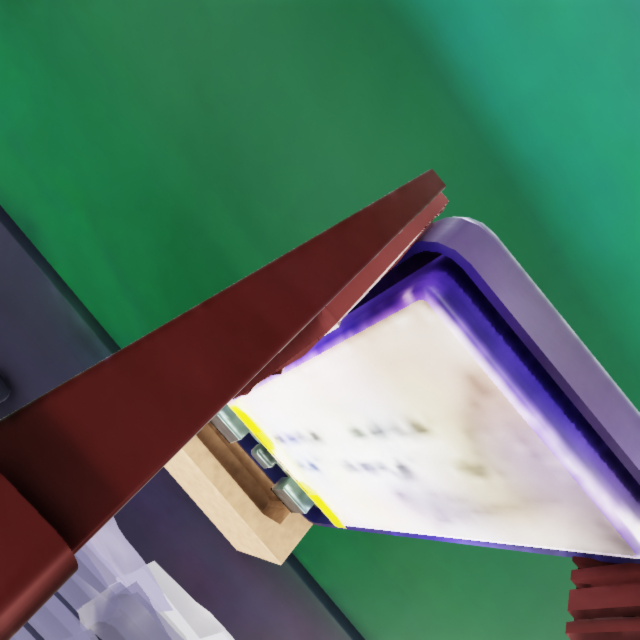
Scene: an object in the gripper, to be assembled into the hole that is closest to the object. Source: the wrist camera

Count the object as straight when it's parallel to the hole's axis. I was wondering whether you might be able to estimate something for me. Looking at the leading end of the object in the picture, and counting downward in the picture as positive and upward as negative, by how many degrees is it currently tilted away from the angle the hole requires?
+2°

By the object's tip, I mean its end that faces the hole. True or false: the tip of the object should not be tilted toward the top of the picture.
False

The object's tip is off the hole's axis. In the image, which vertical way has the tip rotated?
Down

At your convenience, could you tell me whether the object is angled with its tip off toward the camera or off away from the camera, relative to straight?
Away

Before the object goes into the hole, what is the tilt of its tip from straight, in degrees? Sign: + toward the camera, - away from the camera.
-4°

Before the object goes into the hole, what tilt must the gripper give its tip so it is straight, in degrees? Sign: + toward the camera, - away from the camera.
+4°
